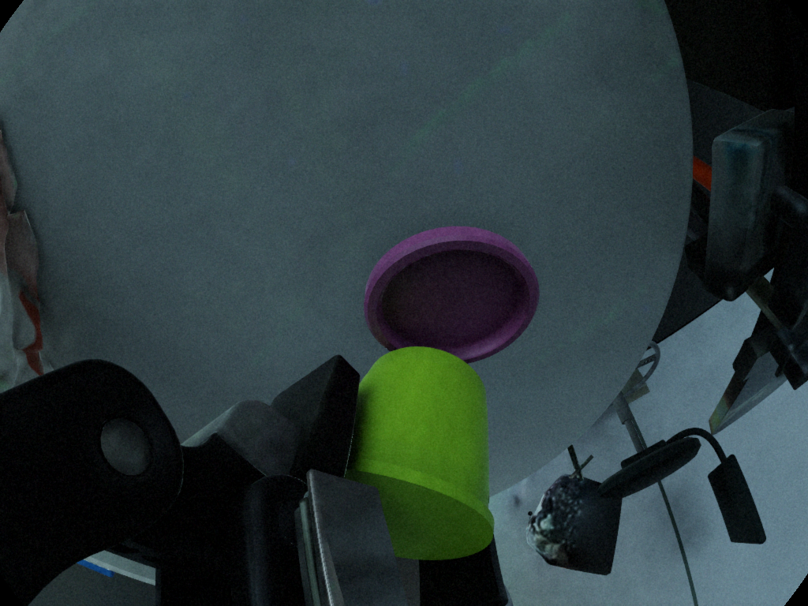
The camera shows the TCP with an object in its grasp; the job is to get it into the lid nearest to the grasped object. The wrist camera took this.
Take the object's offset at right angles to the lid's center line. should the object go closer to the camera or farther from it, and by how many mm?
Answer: closer to the camera, 23.3 mm
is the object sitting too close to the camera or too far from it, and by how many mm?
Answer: too far from the camera, 23.3 mm
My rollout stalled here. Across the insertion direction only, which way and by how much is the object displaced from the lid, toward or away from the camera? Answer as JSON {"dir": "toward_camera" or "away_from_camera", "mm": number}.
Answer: {"dir": "away_from_camera", "mm": 23.3}
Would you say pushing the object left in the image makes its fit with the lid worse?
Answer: Yes
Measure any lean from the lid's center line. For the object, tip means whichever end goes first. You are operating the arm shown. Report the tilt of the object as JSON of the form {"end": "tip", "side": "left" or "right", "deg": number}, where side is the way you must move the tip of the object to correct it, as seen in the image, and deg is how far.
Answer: {"end": "tip", "side": "left", "deg": 13}
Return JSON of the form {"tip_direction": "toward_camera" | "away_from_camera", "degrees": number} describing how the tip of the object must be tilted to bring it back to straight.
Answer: {"tip_direction": "toward_camera", "degrees": 16}
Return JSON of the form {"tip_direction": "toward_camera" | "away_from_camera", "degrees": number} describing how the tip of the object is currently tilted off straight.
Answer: {"tip_direction": "away_from_camera", "degrees": 16}
